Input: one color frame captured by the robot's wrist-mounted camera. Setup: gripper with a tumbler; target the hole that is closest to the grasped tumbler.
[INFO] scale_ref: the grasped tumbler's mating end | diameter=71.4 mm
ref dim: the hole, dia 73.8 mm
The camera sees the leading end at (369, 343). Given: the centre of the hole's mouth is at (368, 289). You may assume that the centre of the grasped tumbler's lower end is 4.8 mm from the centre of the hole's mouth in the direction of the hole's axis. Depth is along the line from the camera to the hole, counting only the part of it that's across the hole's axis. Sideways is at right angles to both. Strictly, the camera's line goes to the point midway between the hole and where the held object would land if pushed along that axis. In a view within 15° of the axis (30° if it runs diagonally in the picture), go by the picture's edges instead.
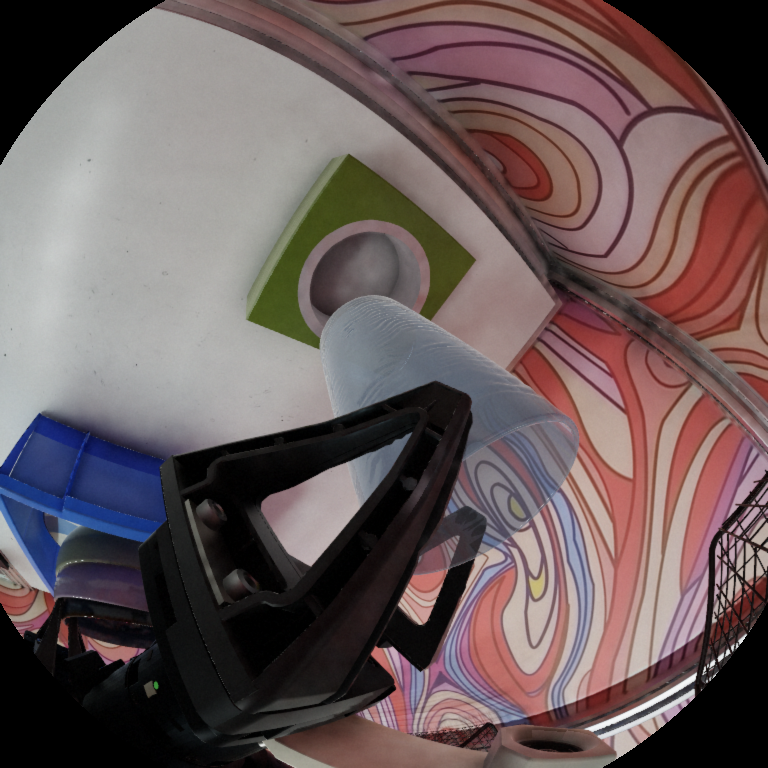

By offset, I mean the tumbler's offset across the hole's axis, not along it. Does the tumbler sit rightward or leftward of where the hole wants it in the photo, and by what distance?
Leftward, 21.3 mm

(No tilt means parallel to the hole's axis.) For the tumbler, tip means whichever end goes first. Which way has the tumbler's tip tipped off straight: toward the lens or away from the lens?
Away from the lens, by 7°.

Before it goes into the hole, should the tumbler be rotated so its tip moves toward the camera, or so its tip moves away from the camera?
It should be rotated so its tip moves toward the camera.

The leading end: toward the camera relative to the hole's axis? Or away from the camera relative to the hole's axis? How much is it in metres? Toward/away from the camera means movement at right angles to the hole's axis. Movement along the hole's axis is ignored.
away, 0.0301 m

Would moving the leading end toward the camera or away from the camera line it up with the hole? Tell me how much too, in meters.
toward, 0.0301 m
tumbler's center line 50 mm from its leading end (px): (395, 380)
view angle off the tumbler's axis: 29°
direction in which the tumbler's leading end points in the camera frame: [-0.33, -0.51, 0.80]
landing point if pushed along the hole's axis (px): (366, 339)
